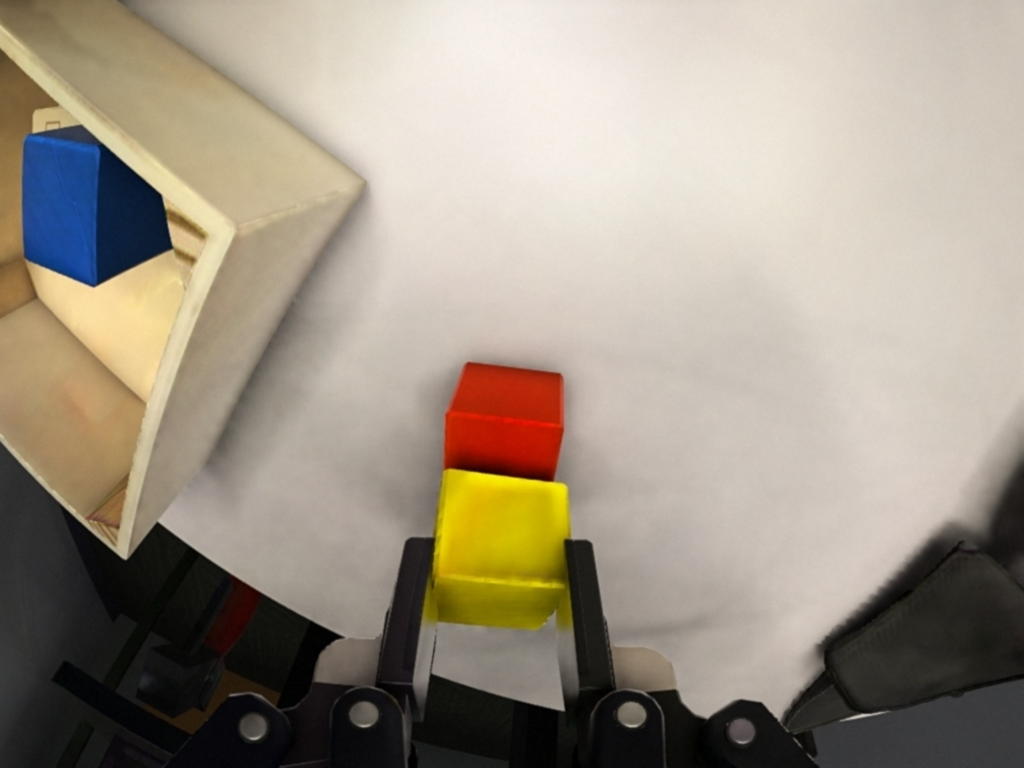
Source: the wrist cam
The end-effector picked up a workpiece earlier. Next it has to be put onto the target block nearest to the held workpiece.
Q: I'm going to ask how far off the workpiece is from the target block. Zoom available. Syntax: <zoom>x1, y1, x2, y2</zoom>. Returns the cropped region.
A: <zoom>340, 320, 660, 640</zoom>
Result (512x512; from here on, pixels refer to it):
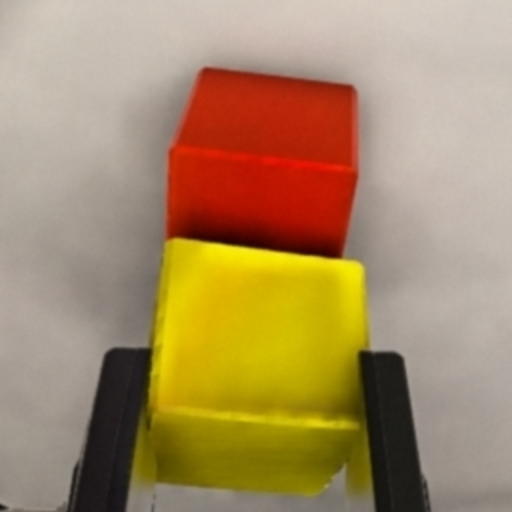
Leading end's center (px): [249, 299]
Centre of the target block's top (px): [255, 234]
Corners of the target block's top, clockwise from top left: [166, 145], [360, 170], [333, 310], [163, 287]
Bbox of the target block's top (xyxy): [163, 145, 360, 310]
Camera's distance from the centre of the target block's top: 12.8 cm
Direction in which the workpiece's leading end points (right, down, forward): [0.00, -0.69, 0.73]
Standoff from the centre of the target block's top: 5.6 mm
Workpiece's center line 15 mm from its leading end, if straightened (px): [238, 368]
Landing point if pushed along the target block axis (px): [253, 276]
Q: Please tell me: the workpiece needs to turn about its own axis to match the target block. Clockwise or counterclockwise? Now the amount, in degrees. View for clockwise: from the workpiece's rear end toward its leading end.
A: 8° counterclockwise
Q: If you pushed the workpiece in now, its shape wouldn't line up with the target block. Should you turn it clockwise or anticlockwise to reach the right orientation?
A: Turn it anticlockwise.
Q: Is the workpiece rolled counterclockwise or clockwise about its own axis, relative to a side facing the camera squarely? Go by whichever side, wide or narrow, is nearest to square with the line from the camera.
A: Clockwise
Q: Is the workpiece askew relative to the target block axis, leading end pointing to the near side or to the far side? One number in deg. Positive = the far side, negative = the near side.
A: -14
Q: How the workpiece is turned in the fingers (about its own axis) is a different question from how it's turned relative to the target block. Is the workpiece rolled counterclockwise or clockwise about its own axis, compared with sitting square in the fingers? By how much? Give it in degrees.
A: 10° clockwise
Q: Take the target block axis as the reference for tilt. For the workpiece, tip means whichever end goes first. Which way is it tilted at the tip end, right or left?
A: left
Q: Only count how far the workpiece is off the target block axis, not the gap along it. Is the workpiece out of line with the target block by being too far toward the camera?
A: No
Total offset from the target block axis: 9.3 mm
